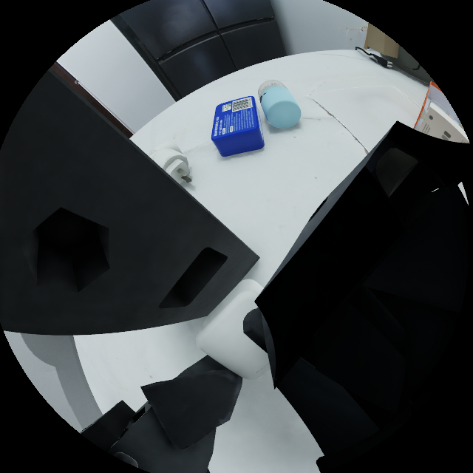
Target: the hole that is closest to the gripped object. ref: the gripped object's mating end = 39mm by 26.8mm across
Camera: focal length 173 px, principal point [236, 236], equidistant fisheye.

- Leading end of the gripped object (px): [220, 306]
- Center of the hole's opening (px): [194, 281]
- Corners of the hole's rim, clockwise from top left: [206, 245], [229, 257], [187, 306], [156, 308]
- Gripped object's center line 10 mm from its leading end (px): [235, 319]
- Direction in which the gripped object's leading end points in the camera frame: [-0.75, -0.66, 0.06]
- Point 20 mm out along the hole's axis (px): [220, 309]
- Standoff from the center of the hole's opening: 18.5 mm
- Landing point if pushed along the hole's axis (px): [196, 281]
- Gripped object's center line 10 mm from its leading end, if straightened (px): [234, 321]
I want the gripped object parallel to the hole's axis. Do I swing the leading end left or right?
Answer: Right
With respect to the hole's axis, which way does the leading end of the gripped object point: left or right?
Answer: Left
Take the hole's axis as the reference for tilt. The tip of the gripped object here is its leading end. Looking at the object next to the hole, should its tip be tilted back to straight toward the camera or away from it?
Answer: Its tip should be tilted back away from the camera.
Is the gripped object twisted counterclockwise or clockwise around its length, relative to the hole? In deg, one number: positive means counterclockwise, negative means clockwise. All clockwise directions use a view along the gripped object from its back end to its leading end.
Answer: 2
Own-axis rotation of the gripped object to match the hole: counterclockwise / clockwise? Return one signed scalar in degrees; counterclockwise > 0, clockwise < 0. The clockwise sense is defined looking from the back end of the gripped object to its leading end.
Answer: -2
